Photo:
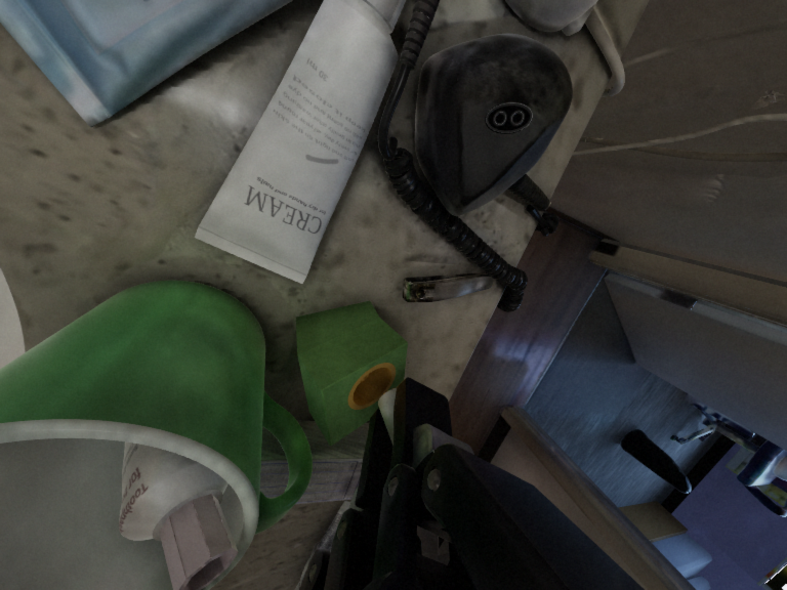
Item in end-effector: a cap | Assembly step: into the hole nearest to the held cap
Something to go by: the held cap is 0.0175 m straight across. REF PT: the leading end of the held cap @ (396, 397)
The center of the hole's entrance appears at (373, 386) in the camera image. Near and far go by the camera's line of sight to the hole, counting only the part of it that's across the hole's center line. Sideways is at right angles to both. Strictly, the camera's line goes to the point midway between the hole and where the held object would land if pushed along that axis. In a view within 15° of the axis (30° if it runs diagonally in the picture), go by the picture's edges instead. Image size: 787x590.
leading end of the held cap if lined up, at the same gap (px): (386, 402)
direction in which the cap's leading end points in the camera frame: [-0.29, -0.64, 0.71]
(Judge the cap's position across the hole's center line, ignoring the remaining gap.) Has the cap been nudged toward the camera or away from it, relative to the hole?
Away from it
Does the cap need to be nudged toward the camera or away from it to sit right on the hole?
Toward it
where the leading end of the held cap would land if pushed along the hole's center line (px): (383, 382)
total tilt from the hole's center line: 22°
